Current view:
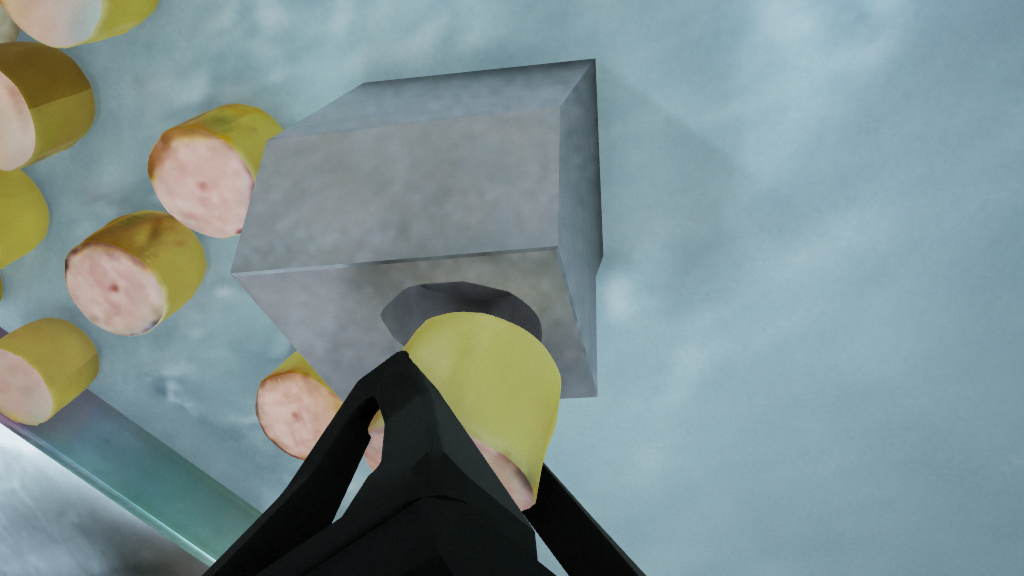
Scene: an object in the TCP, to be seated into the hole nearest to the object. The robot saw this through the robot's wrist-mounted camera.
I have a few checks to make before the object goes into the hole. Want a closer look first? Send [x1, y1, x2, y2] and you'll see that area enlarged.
[300, 140, 680, 520]
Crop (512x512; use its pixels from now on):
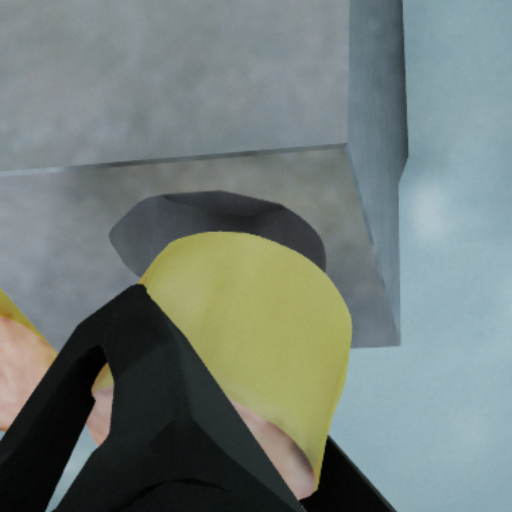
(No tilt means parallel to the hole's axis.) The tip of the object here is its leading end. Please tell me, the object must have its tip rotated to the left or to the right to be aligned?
To the left.
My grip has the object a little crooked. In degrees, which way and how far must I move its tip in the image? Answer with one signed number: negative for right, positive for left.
13°
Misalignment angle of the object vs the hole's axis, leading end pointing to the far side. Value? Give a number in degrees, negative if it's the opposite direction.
8
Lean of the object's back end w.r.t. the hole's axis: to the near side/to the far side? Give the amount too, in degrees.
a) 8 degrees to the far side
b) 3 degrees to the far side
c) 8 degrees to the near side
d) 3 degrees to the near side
c
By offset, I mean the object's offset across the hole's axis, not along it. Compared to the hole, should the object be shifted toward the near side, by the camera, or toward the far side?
Toward the far side, 5 mm.
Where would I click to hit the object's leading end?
(254, 290)
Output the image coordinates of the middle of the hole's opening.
(221, 250)
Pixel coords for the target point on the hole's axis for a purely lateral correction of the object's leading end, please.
(217, 301)
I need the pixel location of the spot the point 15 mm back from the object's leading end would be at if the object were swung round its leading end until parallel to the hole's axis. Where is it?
(249, 371)
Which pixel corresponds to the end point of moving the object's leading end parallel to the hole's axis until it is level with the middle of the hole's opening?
(258, 238)
